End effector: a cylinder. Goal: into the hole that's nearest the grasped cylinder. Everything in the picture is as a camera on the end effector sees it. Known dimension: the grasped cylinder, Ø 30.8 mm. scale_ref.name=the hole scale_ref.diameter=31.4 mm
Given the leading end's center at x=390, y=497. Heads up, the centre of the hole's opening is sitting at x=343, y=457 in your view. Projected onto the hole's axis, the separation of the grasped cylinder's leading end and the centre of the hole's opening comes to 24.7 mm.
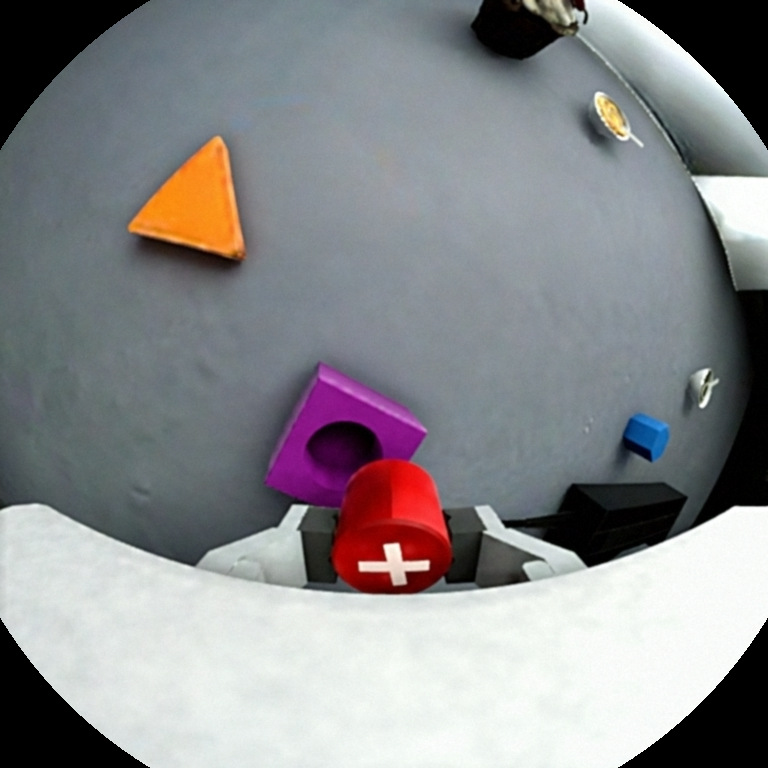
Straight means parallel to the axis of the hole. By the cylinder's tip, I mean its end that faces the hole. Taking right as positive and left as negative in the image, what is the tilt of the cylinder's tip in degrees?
12°
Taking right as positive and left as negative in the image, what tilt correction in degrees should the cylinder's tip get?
-12°
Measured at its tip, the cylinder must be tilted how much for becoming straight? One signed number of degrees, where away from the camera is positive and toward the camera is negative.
-3°
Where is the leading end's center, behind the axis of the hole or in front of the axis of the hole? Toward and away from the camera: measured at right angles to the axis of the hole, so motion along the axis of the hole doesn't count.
behind
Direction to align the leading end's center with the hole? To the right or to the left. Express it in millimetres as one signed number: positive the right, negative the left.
-12.4
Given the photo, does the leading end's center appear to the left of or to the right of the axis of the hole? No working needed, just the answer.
right
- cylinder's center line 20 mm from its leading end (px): x=391, y=537
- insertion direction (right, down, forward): [-0.20, -0.25, 0.95]
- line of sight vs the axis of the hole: 29°
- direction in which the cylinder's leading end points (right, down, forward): [0.01, -0.25, 0.97]
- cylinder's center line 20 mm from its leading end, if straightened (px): x=406, y=536
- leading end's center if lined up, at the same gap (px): x=350, y=493
